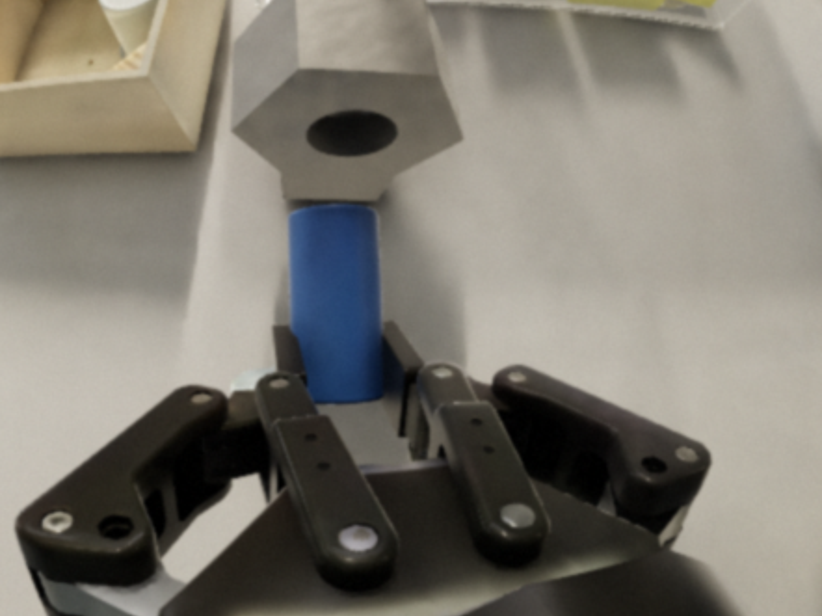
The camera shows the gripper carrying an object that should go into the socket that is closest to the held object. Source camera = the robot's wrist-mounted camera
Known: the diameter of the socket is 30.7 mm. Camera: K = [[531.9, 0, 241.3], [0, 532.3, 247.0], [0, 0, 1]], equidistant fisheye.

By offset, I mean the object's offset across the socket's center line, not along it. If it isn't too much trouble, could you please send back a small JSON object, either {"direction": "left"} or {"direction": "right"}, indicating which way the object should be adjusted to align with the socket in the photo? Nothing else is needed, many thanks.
{"direction": "right"}
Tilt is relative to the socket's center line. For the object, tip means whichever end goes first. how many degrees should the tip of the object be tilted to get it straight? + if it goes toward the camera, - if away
-9°
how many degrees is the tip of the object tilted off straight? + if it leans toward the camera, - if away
+9°
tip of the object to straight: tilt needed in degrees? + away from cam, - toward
+9°
